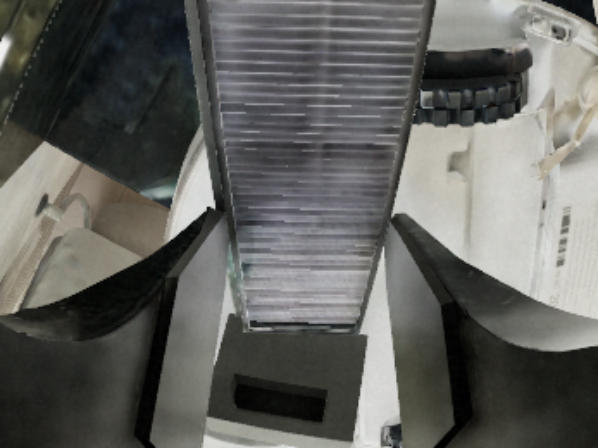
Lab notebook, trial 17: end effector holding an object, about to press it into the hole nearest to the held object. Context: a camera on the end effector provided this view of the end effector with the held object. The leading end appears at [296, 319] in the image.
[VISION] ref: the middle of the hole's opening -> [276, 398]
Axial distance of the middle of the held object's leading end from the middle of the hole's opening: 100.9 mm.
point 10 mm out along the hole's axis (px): [276, 393]
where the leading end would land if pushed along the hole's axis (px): [296, 393]
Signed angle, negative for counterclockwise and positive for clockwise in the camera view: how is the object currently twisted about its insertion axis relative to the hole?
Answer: -9°
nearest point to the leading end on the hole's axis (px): [269, 326]
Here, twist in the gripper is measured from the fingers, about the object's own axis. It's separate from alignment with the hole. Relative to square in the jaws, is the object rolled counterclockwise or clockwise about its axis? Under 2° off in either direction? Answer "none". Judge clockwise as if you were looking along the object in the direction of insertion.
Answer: none
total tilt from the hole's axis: 2°
